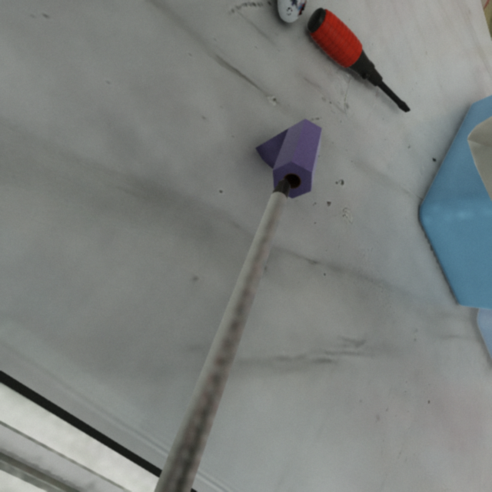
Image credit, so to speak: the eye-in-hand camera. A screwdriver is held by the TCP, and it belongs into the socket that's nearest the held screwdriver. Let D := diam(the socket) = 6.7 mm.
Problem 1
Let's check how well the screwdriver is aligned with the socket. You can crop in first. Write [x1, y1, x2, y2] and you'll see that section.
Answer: [250, 140, 350, 240]
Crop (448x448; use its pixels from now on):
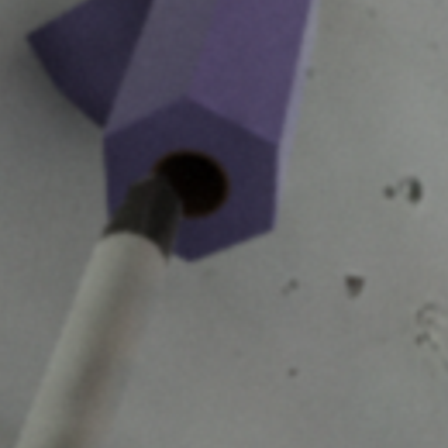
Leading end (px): [160, 177]
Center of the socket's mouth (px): [188, 185]
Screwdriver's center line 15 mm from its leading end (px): [121, 286]
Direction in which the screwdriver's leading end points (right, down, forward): [0.30, -0.72, 0.62]
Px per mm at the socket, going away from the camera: 9.3
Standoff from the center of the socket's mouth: 4.5 mm
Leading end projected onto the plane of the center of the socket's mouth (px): [169, 147]

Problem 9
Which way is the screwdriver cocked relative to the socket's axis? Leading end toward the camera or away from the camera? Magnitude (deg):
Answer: 0.4 degrees away

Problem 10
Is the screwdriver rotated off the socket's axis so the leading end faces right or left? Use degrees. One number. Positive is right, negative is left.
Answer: 1.4

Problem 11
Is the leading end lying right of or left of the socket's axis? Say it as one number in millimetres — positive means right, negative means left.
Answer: -2.6

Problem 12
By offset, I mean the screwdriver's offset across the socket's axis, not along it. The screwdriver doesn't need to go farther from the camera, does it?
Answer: Yes, it does.

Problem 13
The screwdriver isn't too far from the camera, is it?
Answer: No, it isn't.
